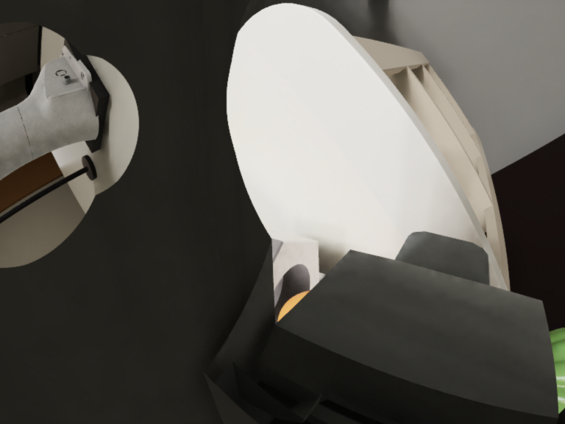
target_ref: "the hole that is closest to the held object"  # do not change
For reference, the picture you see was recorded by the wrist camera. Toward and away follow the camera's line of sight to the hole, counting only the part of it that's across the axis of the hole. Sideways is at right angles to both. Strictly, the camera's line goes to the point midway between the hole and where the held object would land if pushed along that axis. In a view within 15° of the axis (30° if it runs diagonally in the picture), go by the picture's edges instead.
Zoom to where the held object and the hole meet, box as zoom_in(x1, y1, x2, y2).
zoom_in(170, 220, 360, 410)
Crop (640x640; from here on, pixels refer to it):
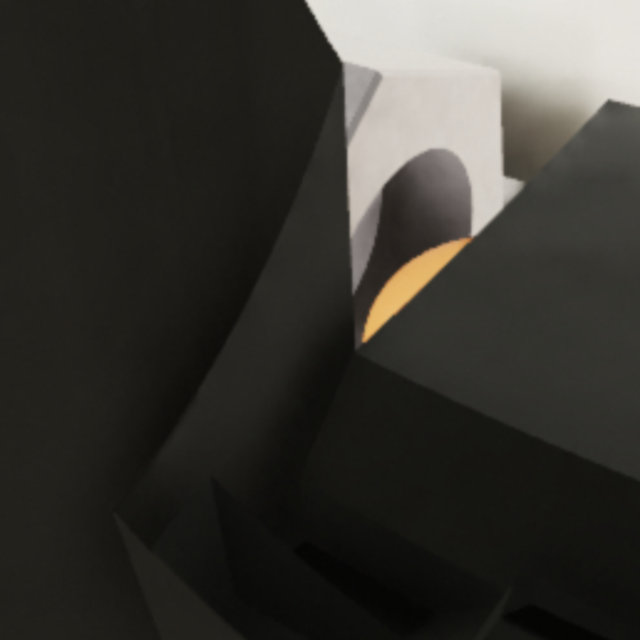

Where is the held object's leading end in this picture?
(380, 314)

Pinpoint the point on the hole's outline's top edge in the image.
(455, 154)

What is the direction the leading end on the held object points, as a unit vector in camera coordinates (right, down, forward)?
[-0.85, -0.17, 0.51]

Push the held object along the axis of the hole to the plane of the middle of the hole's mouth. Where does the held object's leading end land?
(336, 296)

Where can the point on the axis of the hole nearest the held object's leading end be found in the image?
(445, 299)

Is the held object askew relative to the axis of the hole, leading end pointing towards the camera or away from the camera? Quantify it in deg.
towards, 1 degree

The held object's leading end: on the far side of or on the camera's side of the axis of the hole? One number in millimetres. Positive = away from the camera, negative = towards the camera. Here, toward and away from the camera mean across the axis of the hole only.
-12.8

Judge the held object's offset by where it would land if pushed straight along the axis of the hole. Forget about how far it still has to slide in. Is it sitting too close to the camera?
Yes

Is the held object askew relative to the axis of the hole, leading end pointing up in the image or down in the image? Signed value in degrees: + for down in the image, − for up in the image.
0

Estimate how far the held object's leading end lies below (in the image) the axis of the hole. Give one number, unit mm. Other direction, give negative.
3.5

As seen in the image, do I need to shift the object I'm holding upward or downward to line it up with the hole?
upward
